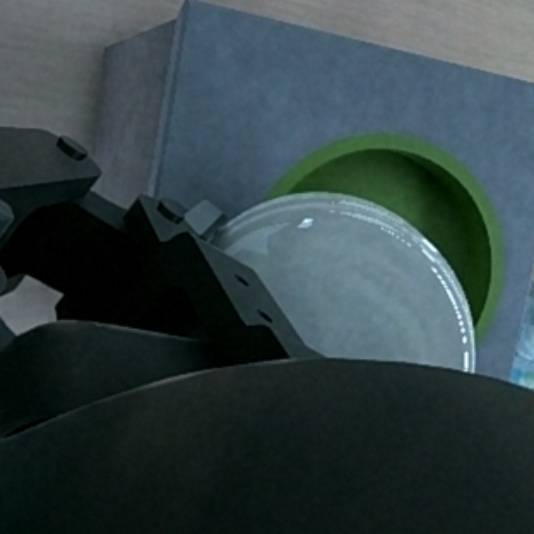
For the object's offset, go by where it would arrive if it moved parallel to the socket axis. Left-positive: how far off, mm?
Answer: 26.9 mm
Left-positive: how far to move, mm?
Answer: -26.9 mm
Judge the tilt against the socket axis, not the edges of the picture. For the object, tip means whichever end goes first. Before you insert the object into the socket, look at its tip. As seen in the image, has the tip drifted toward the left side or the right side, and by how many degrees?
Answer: The right side, 15 degrees
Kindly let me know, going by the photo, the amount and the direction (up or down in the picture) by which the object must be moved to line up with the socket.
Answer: Up, 7.1 mm
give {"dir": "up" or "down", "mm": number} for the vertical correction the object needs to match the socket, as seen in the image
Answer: {"dir": "up", "mm": 7.1}
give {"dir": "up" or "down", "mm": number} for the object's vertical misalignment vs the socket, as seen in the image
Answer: {"dir": "down", "mm": 7.1}
